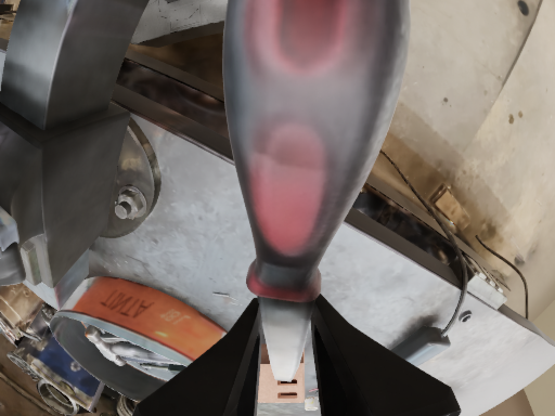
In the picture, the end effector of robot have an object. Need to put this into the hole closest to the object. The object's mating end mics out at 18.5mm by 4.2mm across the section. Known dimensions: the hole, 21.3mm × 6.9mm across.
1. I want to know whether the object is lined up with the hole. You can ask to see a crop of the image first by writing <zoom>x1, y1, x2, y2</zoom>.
<zoom>250, 306, 360, 416</zoom>
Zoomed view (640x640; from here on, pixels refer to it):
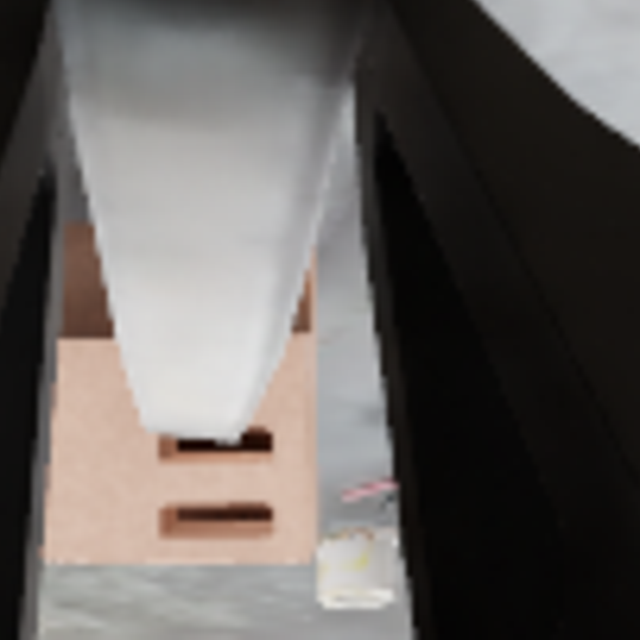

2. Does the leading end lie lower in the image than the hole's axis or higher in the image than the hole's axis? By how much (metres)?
0.0046 m higher

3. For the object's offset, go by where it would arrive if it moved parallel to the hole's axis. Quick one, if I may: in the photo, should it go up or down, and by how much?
Down, 4.6 mm

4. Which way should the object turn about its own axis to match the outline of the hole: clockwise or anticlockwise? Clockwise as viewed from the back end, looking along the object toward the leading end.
anticlockwise

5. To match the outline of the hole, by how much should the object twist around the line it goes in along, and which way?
Anticlockwise, 7°.

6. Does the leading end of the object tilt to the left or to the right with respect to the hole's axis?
left

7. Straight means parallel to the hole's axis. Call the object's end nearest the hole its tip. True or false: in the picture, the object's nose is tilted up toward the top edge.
False

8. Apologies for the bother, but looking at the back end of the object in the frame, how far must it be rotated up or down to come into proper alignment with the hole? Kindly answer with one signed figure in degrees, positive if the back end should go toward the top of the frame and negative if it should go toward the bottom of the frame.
-13°
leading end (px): (192, 428)
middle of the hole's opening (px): (215, 445)
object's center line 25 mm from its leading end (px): (194, 403)
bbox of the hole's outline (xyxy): [158, 427, 273, 463]
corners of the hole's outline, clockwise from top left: (158, 429), (272, 427), (273, 461), (159, 463)
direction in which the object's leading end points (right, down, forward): [0.01, 0.75, 0.66]
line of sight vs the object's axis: 10°

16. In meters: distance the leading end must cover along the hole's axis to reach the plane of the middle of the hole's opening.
Hard to tell from nearly end-on: roughly 0.0020 to 0.0330 m. A side view would help.
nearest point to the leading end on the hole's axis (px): (207, 451)
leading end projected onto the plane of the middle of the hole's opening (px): (201, 423)
